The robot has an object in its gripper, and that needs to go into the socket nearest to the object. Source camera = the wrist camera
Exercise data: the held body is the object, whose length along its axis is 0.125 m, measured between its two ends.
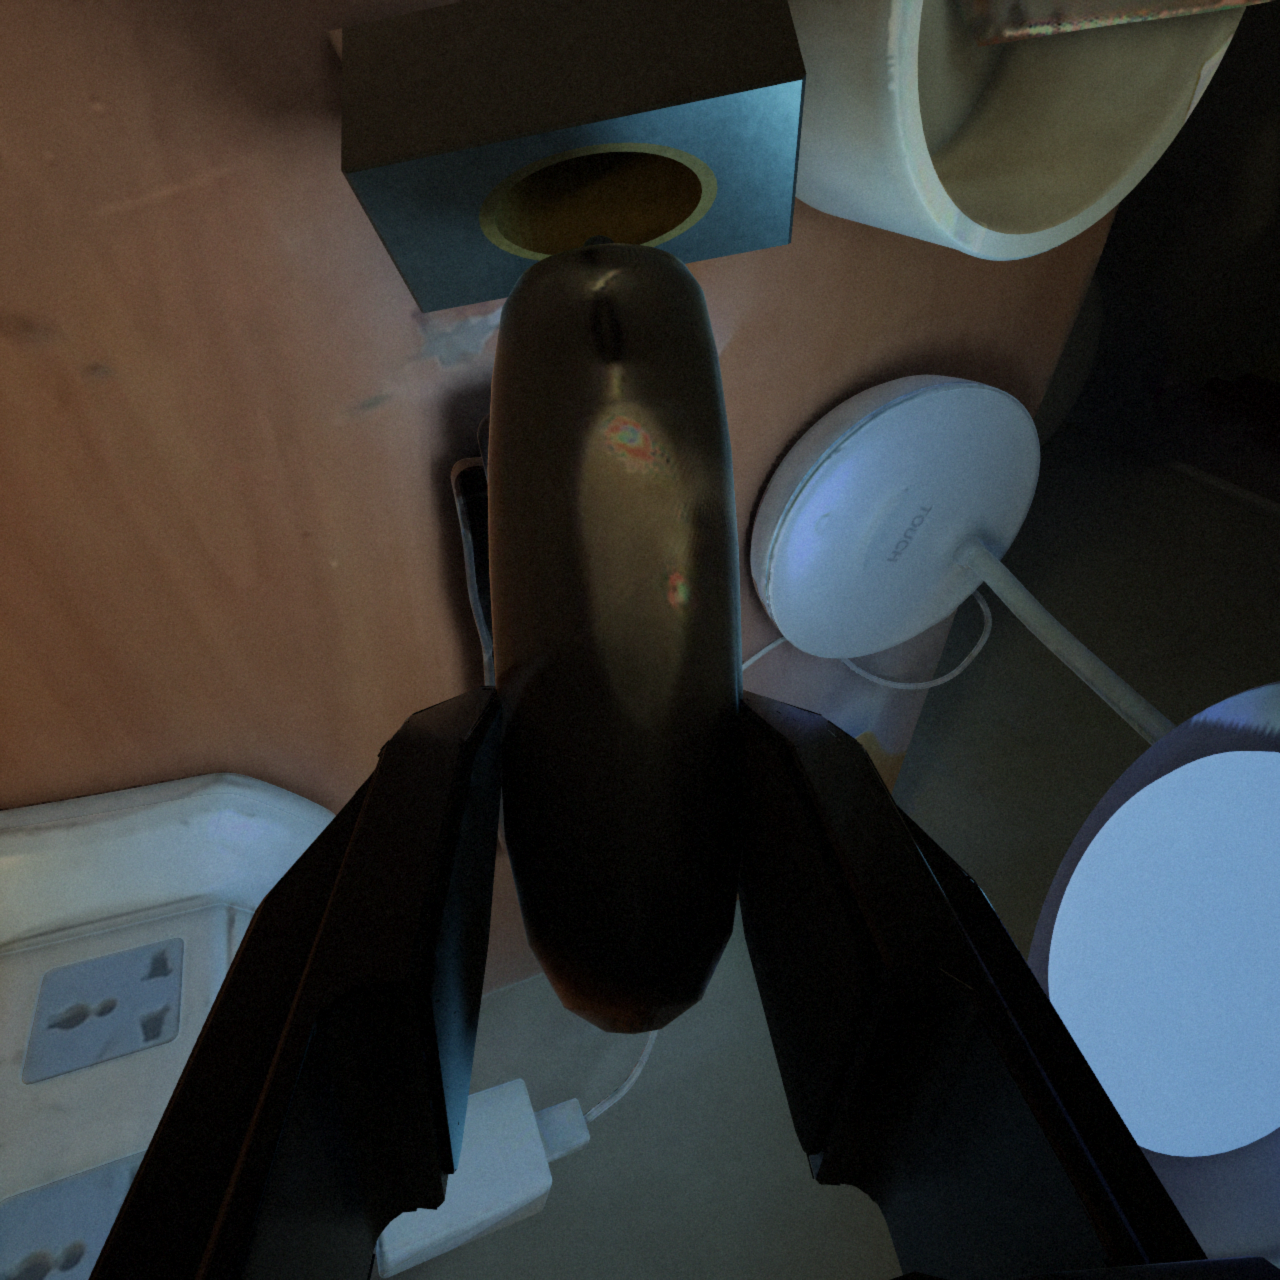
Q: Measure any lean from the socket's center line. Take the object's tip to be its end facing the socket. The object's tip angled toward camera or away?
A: away

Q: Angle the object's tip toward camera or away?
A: toward

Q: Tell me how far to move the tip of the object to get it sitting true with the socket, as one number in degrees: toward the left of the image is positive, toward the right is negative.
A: 3°

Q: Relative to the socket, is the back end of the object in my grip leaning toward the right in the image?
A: No

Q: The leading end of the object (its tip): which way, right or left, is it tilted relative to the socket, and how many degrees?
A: Right, 3°

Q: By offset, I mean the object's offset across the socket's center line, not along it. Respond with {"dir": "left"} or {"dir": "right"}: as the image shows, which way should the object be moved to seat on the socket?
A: {"dir": "right"}

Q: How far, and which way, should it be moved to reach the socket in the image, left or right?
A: 1 mm right
